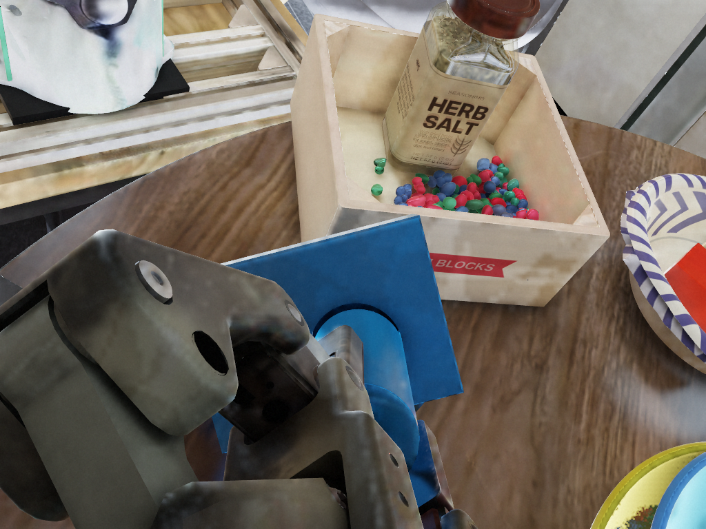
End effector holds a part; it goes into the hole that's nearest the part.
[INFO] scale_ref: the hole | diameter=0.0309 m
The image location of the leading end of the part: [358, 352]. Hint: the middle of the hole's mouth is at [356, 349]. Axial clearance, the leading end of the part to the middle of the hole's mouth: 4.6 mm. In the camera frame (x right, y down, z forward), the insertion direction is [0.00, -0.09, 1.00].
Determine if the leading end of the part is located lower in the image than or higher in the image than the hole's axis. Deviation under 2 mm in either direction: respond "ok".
ok
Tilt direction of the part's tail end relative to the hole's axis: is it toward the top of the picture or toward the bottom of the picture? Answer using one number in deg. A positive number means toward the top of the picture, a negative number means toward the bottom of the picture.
-8
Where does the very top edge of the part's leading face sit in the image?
[358, 308]
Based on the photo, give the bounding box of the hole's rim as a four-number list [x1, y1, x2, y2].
[309, 303, 402, 395]
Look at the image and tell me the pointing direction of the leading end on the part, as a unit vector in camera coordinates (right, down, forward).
[0.01, -0.22, 0.97]
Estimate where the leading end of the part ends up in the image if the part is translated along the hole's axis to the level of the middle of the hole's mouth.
[357, 349]
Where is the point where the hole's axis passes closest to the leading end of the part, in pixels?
[356, 352]
